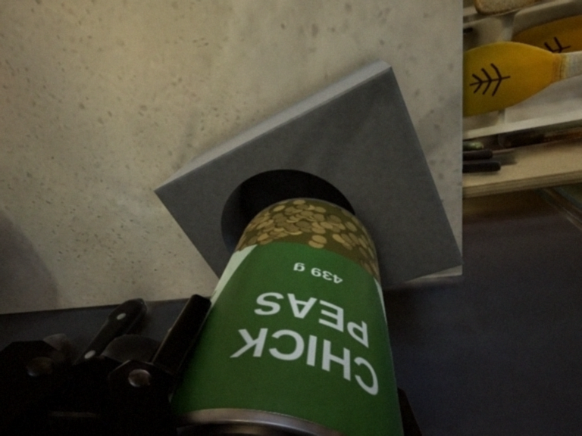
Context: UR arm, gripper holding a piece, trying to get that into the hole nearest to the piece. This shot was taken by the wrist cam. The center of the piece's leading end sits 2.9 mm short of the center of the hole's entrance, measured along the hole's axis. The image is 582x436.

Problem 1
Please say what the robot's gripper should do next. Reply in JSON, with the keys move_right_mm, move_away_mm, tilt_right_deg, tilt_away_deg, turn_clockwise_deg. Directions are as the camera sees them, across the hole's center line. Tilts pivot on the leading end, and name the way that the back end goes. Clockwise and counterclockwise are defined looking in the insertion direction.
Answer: {"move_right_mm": -12.5, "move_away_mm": -10.5, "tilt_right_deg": 0, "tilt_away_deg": 0, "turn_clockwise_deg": 0}

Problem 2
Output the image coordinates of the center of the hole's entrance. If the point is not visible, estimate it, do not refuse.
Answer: x=288, y=235

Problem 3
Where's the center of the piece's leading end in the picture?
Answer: x=306, y=258

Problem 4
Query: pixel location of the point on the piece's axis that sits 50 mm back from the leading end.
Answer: x=295, y=327

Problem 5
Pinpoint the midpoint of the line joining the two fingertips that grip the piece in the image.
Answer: x=290, y=346

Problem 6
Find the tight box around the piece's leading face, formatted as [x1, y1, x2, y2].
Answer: [241, 197, 375, 308]

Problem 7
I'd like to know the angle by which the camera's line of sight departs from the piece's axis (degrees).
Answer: 36°

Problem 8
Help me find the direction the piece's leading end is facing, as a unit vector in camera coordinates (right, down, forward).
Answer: [0.14, -0.48, 0.87]

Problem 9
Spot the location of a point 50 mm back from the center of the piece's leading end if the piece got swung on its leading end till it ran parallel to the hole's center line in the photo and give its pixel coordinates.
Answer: x=295, y=327

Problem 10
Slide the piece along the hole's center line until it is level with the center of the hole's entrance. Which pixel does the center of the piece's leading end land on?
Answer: x=307, y=255

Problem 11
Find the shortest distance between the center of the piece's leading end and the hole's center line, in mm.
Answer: 16 mm
